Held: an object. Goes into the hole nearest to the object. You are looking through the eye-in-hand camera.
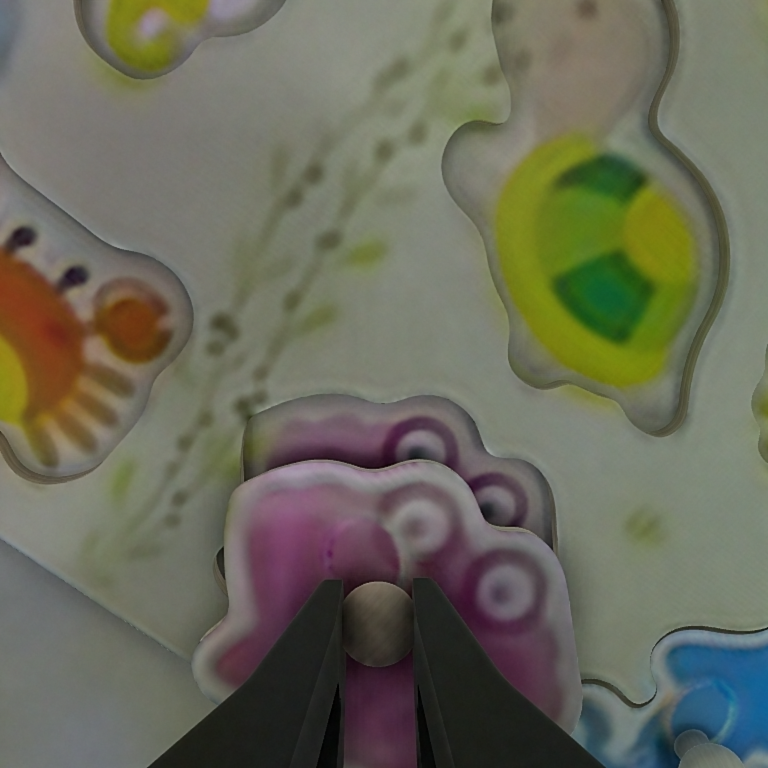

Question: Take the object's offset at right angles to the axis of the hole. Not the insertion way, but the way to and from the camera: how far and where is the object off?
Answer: 7.6 mm too far from the camera
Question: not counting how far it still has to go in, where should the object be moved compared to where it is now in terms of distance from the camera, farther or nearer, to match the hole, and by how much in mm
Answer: nearer, 7.6 mm
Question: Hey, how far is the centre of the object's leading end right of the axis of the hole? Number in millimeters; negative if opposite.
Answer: -2.8
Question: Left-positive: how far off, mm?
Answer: 2.8 mm
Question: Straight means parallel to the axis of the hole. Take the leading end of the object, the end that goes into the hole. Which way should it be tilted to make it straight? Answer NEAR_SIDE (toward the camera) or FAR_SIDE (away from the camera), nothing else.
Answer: NEAR_SIDE
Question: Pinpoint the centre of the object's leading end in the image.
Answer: (390, 622)
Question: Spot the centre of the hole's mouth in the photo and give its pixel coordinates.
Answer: (395, 540)
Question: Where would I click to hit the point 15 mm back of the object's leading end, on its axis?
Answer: (393, 655)
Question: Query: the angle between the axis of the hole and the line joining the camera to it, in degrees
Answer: 26 degrees
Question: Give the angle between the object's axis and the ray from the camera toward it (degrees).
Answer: 18 degrees
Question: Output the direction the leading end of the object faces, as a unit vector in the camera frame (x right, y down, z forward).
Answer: [-0.02, 0.00, 1.00]
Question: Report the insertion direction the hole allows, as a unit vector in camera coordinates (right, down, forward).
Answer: [-0.06, -0.24, 0.97]
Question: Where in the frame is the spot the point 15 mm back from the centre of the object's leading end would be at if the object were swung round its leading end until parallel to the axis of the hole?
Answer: (397, 680)
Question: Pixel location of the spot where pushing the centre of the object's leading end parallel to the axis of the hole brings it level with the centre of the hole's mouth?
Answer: (385, 581)
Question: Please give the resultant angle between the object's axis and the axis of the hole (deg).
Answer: 14 degrees
